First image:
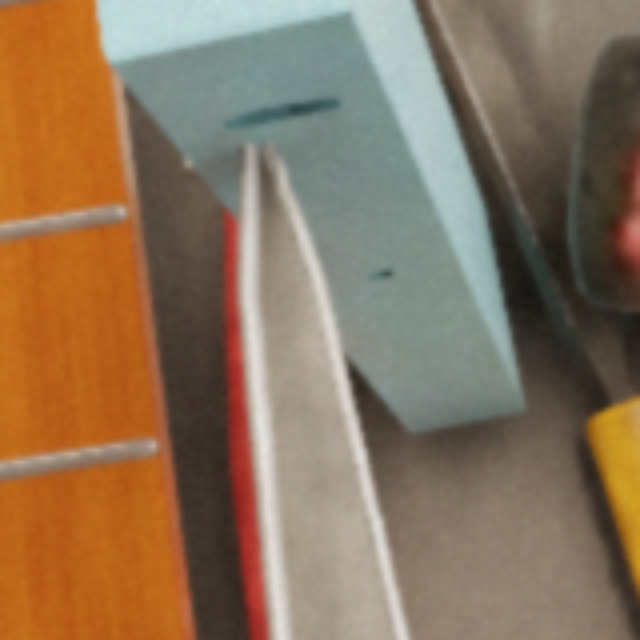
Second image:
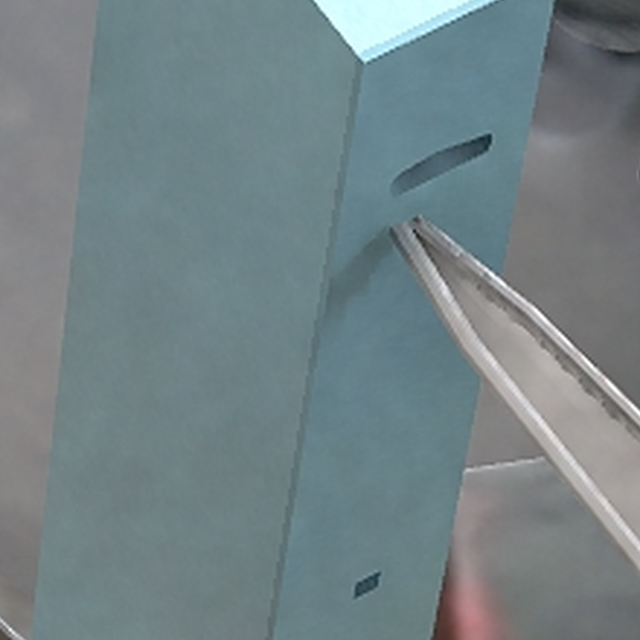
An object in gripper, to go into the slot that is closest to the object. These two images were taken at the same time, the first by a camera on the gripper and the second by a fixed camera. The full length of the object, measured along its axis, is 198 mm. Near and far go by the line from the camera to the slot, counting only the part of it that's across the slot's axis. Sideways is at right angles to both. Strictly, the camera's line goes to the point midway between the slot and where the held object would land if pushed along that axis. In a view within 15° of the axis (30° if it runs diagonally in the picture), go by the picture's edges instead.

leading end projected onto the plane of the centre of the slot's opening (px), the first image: (256, 139)
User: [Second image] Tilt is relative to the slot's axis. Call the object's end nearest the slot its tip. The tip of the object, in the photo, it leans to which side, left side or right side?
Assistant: left
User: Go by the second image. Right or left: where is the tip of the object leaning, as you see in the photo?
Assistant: left
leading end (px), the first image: (257, 145)
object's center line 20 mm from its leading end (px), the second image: (577, 415)
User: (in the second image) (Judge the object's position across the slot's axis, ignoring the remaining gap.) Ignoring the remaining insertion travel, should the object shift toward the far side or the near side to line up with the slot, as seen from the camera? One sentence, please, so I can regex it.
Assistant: It should shift toward the near side.
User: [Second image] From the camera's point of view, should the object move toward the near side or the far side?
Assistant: Toward the near side.
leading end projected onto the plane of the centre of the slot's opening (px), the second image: (400, 219)
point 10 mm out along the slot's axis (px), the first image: (304, 248)
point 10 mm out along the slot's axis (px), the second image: (525, 267)
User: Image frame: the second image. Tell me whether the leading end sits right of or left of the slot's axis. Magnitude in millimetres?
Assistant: left, 4.6 mm
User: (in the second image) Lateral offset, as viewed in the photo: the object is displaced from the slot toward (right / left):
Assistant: Left
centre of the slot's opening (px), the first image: (281, 112)
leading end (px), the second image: (404, 224)
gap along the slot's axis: 0.5 mm
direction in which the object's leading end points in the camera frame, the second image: [-0.56, -0.66, 0.51]
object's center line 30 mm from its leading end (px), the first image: (324, 555)
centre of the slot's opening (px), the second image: (441, 162)
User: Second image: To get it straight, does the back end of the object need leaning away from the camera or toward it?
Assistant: Away from the camera
